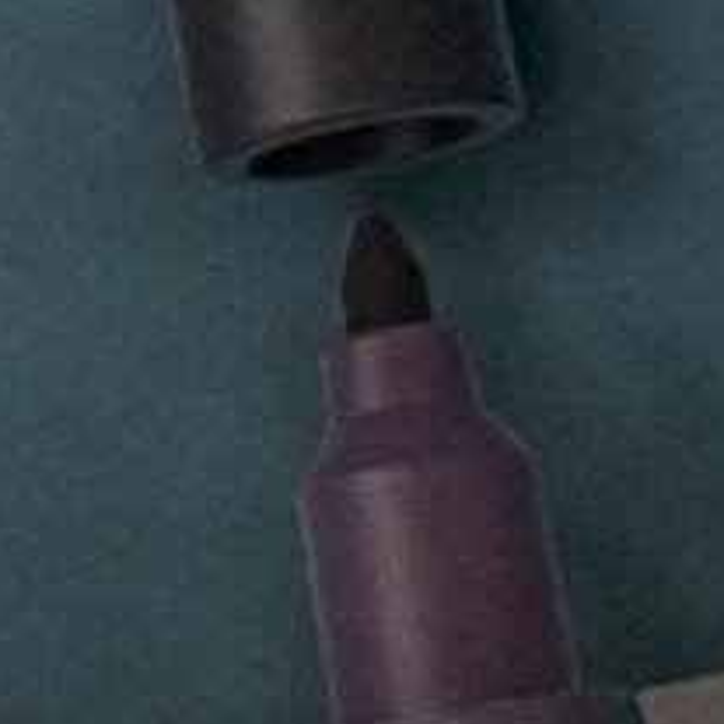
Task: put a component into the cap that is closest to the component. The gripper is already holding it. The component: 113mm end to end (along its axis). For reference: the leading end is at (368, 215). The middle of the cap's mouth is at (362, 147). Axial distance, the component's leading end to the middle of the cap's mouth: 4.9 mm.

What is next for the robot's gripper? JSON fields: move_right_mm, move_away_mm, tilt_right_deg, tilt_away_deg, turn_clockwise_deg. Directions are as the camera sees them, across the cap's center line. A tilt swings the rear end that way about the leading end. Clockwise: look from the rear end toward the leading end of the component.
{"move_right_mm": 0.3, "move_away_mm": 7.8, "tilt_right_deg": 1, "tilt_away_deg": 5, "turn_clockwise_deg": 0}
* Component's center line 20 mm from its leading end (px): (440, 607)
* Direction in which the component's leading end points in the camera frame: [-0.17, -0.97, 0.19]
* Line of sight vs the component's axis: 75.9 deg
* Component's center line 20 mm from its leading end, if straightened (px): (444, 608)
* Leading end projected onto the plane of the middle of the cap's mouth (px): (350, 121)
